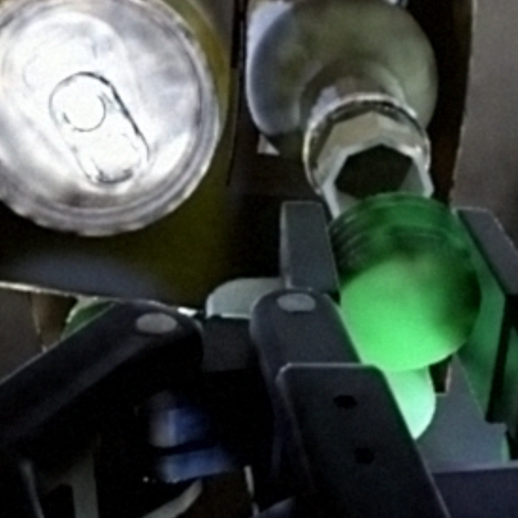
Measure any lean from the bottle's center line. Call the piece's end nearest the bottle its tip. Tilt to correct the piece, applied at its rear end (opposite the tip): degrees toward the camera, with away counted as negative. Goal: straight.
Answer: 11.1°
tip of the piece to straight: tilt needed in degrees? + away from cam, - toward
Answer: +11.1°
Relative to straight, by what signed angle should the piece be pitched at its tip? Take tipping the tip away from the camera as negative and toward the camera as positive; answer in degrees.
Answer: -11.1°
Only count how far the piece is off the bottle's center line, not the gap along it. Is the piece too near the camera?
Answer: No
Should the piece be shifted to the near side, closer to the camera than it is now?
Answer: Yes
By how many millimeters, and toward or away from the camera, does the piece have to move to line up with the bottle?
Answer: 4 mm toward the camera.
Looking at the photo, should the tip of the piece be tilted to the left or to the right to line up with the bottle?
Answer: To the left.
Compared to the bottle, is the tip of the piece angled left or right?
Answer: Right.
